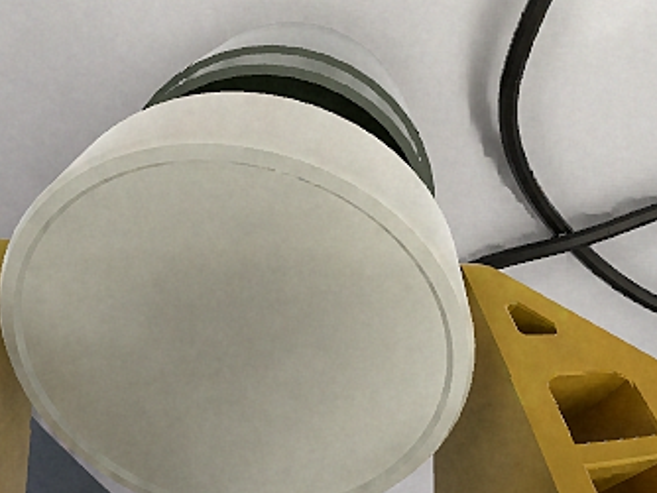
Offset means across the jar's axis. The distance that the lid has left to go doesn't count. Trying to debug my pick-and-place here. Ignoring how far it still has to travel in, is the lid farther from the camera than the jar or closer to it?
Farther

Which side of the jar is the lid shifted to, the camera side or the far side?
The far side, 4.0 mm.

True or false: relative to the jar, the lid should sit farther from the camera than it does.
False

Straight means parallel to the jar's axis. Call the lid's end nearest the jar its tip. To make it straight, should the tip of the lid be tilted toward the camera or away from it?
The tip should be tilted 5° away from the camera.

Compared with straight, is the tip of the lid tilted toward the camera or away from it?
The tip is tilted 5° toward the camera.
